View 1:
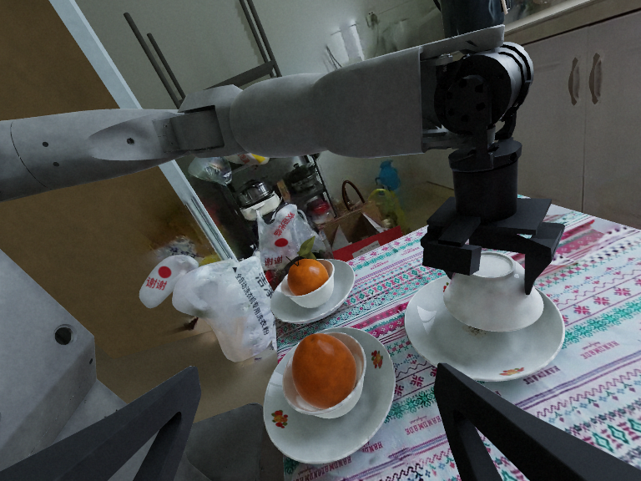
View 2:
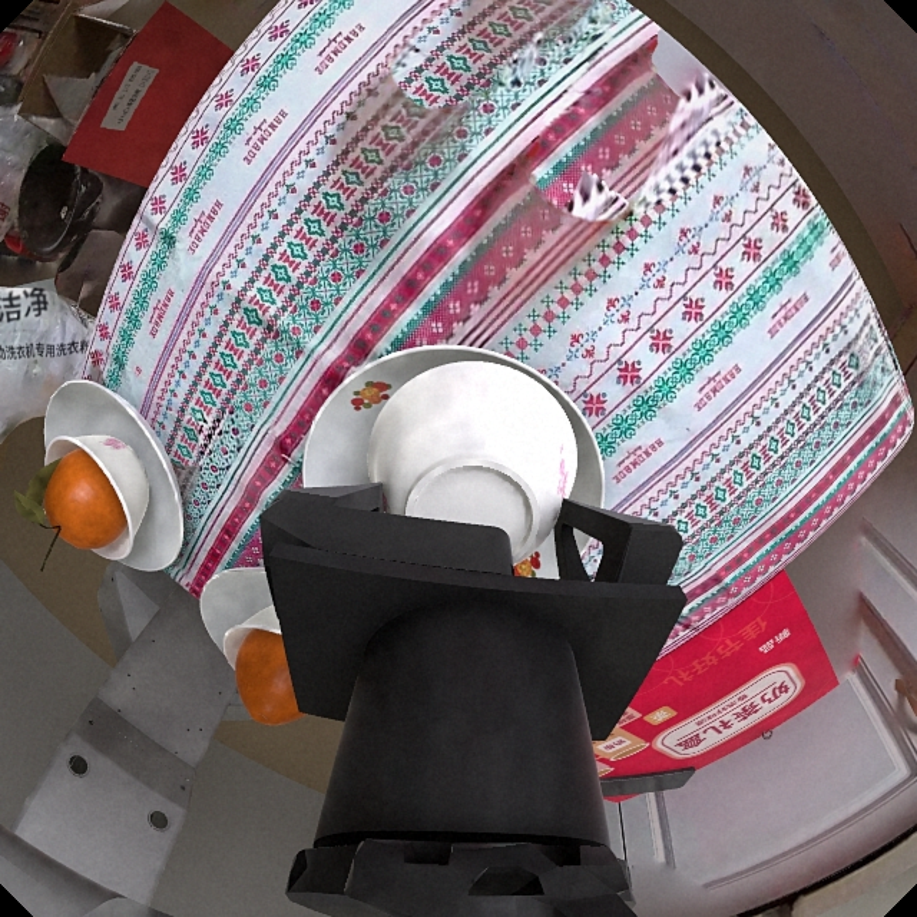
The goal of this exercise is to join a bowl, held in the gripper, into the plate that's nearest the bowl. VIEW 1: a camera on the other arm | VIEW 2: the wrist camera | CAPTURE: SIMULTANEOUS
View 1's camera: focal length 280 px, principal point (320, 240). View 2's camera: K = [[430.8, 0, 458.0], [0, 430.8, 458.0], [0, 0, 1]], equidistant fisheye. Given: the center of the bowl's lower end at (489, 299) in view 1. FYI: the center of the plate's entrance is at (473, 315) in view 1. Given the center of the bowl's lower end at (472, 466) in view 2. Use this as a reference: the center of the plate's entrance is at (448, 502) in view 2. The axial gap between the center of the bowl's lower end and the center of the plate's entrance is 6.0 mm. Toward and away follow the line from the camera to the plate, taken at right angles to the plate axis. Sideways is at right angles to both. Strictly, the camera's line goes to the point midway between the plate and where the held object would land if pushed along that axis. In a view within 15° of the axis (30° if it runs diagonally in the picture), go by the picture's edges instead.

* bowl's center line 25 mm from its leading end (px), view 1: (489, 284)
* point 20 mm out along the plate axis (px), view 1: (471, 304)
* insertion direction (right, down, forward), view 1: [0.36, 0.82, 0.44]
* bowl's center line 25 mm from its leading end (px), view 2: (472, 486)
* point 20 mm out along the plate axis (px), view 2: (444, 522)
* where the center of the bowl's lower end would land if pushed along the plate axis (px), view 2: (473, 461)
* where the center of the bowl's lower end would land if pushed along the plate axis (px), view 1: (489, 302)
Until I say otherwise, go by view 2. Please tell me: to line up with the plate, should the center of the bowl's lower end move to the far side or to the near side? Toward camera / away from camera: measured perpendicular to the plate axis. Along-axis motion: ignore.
far side
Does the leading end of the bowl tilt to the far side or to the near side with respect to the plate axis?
far side
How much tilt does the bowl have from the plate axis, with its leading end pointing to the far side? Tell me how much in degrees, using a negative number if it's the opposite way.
3.9
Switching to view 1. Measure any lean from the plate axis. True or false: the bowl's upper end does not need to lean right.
true
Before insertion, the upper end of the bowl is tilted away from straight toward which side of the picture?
Right
